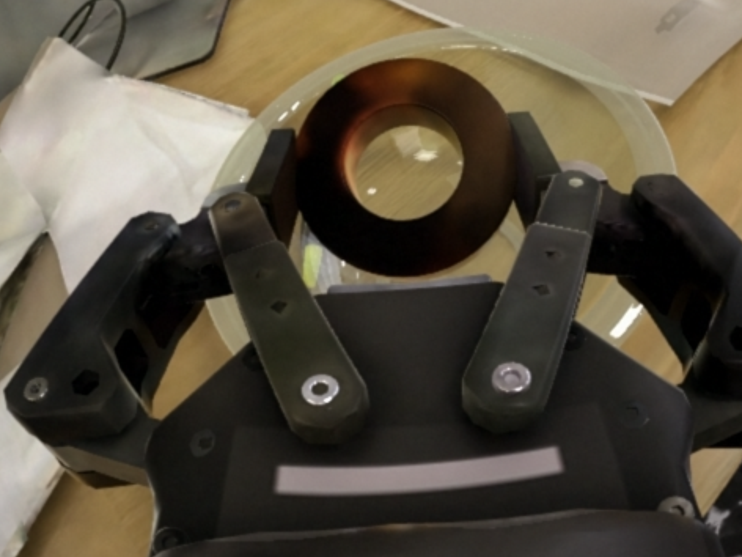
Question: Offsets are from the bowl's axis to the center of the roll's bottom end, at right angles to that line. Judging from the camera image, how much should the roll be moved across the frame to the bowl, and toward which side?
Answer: 6 mm toward the right

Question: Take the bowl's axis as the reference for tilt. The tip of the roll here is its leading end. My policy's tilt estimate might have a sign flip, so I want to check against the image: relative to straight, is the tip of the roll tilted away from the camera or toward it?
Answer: The tip is tilted away from the camera.

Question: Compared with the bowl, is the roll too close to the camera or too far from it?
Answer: Too close

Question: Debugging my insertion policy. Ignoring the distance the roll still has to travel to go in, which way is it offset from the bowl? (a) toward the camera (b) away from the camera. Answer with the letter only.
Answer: a
